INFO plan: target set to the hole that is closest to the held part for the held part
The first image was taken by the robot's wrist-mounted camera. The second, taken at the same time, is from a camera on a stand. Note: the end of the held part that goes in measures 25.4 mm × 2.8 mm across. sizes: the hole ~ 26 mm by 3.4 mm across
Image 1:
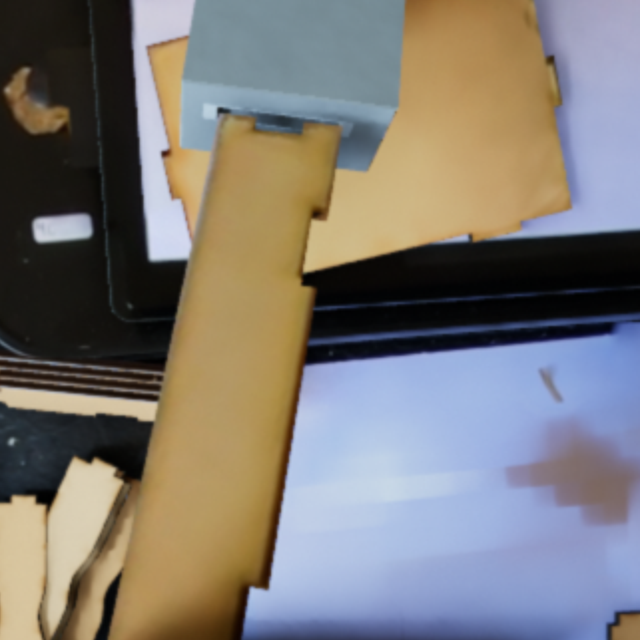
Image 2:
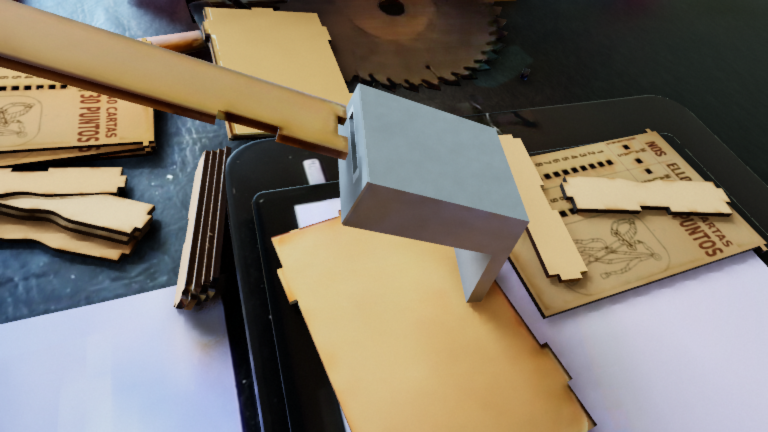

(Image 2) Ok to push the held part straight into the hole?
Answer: No. Swing the held part's rear end 4° toward the camera, pivoting on its leading end. Turn it 6° clockwise, as seen from its rear end. Move the held part 2.4 mm down in the image and 2.5 mm away from the camera. Then guide it straight in.
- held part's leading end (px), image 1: (279, 124)
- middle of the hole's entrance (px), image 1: (276, 120)
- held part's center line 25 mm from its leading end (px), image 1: (259, 231)
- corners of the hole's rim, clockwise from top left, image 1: (217, 106), (339, 122), (335, 134), (216, 118)
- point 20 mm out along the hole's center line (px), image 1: (267, 201)
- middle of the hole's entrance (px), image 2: (353, 141)
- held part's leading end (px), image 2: (345, 131)
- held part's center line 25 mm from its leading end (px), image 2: (263, 106)
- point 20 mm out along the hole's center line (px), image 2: (290, 124)
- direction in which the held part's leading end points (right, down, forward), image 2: [0.92, 0.22, 0.33]
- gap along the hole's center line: 3.8 mm
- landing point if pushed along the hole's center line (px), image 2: (357, 134)
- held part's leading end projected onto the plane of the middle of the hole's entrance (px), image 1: (281, 108)
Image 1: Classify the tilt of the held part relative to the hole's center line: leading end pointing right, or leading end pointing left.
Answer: right
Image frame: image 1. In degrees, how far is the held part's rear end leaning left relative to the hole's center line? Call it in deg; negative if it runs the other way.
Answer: 3
